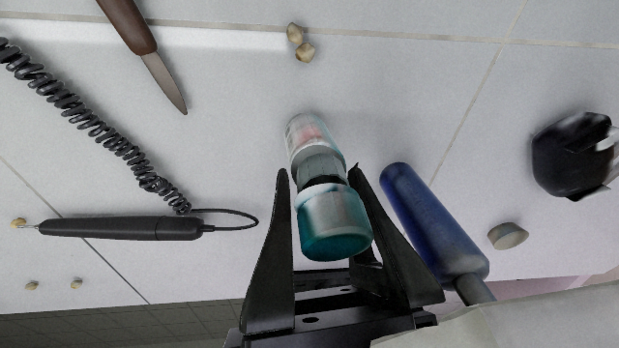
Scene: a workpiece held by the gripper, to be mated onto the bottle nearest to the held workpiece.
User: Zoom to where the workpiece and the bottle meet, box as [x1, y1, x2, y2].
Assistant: [270, 140, 390, 260]
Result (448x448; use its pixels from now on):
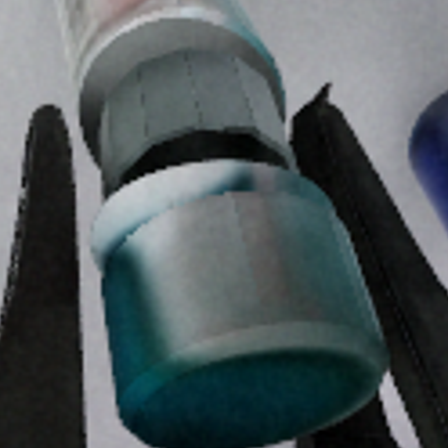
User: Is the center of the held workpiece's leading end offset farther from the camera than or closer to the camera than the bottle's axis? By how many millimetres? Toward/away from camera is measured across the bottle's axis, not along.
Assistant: 1 mm farther
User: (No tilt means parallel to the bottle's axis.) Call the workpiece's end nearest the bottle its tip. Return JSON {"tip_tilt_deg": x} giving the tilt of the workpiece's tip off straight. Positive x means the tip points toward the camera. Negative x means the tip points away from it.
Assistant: {"tip_tilt_deg": 16}
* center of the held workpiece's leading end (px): [210, 243]
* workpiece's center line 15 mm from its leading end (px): [227, 342]
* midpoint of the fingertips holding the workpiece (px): [185, 117]
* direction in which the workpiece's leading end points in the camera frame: [-0.09, -0.80, 0.60]
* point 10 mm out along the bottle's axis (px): [214, 250]
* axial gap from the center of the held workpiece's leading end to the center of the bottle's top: 8 mm
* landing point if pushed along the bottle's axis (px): [203, 206]
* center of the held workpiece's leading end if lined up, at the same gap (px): [212, 239]
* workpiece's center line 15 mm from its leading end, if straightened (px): [227, 327]
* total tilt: 16°
